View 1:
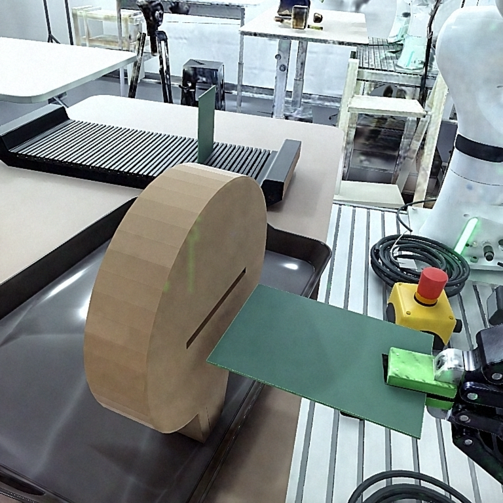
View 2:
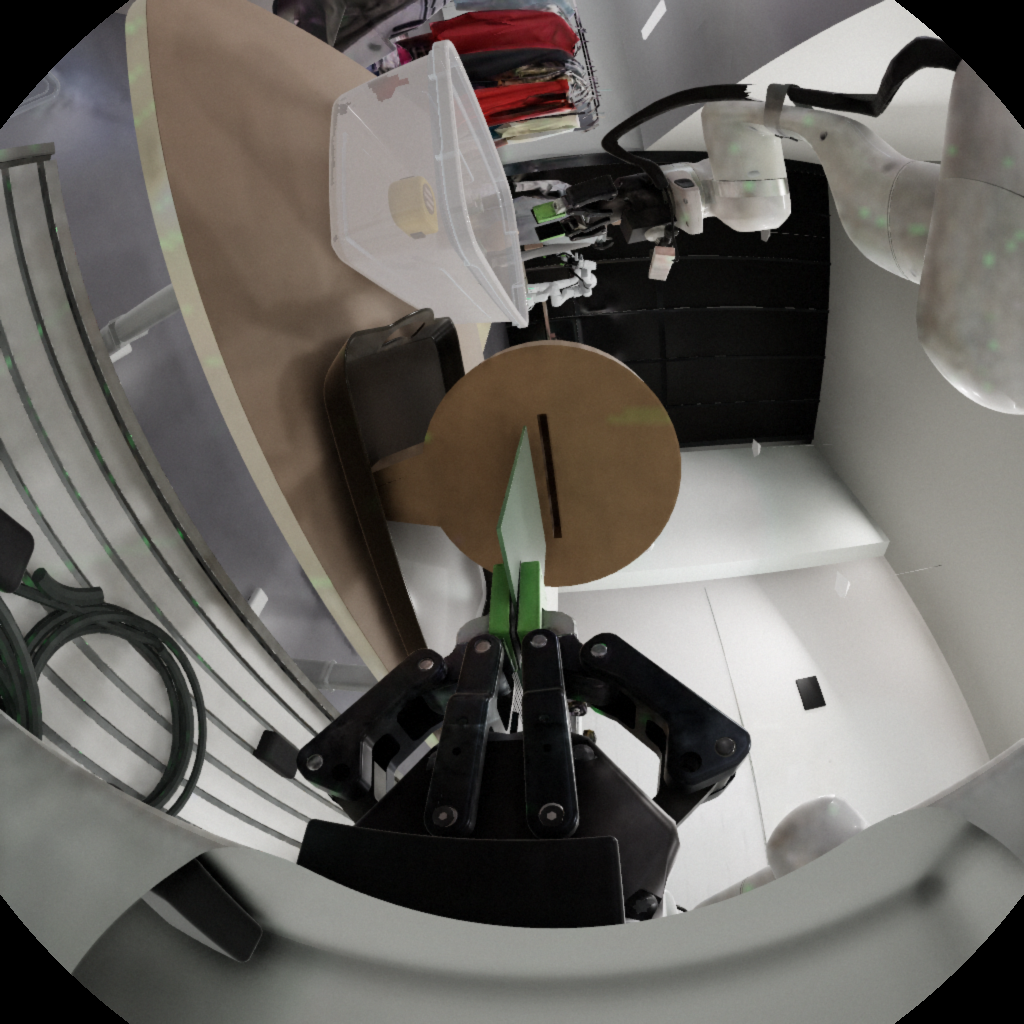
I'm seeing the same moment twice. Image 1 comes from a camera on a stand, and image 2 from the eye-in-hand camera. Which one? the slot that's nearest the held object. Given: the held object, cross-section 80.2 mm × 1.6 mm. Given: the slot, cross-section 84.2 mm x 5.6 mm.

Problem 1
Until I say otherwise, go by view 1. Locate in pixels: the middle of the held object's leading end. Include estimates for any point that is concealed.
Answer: (234, 318)
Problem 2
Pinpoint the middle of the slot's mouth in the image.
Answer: (219, 303)
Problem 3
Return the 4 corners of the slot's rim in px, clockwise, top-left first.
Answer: (245, 266), (245, 272), (186, 349), (186, 342)
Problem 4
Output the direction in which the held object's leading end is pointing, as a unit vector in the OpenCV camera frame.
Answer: [-0.92, -0.25, 0.30]
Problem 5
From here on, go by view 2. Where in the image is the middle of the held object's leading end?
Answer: (535, 489)
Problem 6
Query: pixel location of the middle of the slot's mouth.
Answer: (550, 479)
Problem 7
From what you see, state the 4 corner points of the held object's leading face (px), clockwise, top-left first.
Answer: (523, 425), (526, 425), (545, 545), (543, 545)
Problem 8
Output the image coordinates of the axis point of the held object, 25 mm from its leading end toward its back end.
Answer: (533, 507)
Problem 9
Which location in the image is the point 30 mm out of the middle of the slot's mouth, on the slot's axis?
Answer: (548, 500)
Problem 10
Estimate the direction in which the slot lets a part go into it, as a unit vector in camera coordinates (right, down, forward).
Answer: [0.11, -0.45, 0.89]
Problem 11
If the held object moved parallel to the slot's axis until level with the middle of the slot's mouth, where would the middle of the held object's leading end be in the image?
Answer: (536, 482)
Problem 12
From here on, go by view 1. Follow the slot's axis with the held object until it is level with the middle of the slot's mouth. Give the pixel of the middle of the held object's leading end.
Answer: (219, 313)
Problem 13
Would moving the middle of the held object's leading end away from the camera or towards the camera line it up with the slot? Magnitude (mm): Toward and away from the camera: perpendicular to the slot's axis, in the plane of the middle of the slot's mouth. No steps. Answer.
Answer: towards, 7 mm
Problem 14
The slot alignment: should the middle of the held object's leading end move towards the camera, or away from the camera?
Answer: towards
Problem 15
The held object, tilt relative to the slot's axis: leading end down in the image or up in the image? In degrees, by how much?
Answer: down, 0.9°
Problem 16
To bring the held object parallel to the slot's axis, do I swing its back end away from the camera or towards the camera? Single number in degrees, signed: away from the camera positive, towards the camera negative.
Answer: 0.5
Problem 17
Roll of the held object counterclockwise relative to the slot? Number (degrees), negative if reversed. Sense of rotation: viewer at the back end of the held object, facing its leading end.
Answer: 1.0
